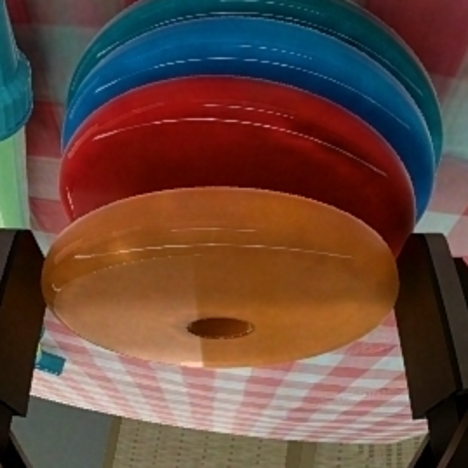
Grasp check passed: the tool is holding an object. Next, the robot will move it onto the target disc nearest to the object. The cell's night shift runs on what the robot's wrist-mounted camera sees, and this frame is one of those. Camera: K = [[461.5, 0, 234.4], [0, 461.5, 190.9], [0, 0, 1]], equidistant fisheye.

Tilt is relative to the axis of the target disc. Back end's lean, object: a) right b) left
a
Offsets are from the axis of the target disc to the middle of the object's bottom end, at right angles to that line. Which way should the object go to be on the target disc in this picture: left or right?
right
